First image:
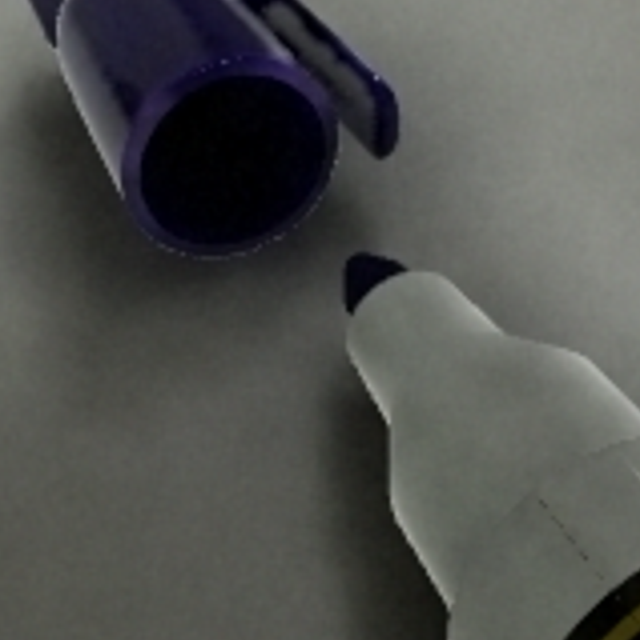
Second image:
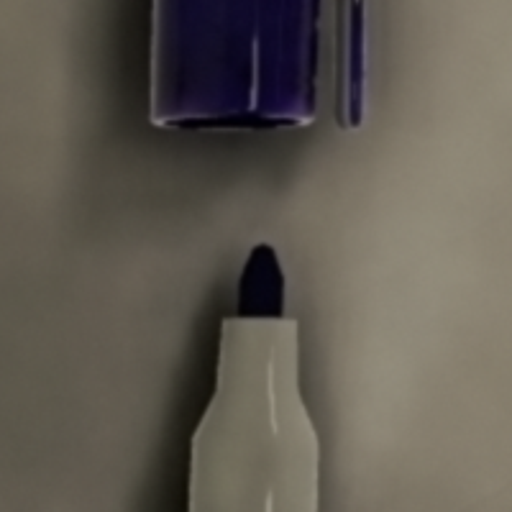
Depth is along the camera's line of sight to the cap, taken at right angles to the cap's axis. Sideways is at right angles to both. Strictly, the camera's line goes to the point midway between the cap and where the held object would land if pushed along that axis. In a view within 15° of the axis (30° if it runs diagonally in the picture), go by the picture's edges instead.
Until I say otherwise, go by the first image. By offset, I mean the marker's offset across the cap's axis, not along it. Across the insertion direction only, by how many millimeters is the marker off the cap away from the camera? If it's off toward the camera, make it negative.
+4 mm
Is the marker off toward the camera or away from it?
away
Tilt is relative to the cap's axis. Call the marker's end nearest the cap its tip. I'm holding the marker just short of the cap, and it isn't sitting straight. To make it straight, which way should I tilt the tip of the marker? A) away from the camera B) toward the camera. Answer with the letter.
B
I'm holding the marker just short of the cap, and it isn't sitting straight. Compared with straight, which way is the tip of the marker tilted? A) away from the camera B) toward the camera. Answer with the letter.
A
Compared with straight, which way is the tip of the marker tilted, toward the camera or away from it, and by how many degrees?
Away from the camera, 4°
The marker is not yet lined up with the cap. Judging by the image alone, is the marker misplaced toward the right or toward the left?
Toward the right
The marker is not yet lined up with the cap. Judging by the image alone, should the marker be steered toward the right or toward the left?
Toward the left
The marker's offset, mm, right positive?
3 mm
